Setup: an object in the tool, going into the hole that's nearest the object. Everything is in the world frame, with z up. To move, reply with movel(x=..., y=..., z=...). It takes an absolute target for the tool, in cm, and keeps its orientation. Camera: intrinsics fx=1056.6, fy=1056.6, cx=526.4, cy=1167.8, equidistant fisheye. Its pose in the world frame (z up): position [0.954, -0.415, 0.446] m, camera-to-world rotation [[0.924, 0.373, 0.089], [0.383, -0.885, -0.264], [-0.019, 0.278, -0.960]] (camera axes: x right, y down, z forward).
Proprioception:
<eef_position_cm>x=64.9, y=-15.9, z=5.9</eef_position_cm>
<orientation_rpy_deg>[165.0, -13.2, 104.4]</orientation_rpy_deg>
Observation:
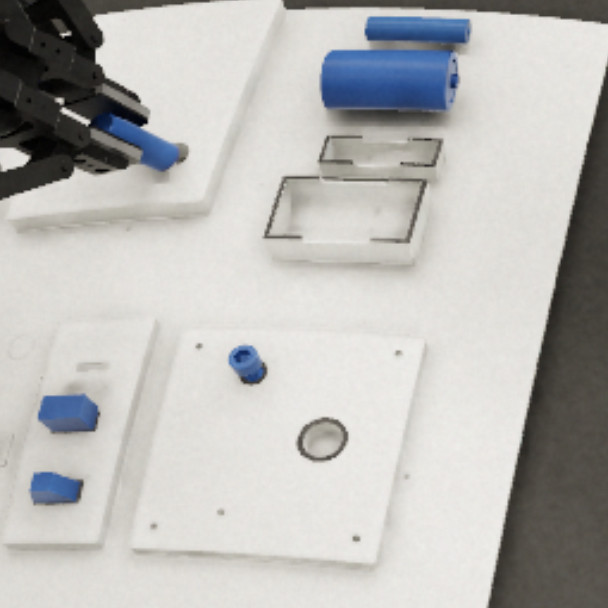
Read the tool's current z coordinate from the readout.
5.9
